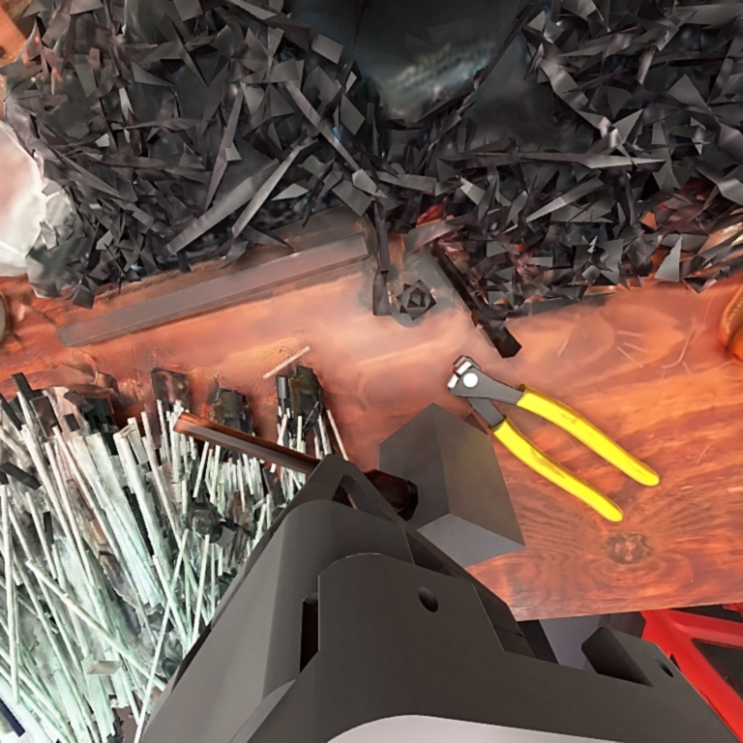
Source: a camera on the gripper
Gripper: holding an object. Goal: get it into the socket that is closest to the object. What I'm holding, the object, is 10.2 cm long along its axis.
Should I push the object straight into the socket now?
No. Tilt the object's rear end 4° up in the image and 2° towards the camera, pivoting on its leading end. Move the object 2 mm down in the image. Then push it straight in.
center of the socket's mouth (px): (404, 501)
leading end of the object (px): (402, 496)
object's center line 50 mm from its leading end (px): (308, 464)
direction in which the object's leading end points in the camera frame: [0.84, 0.42, 0.35]
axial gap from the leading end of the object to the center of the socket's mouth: 1 mm
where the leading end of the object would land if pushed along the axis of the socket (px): (404, 497)
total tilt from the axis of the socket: 4°
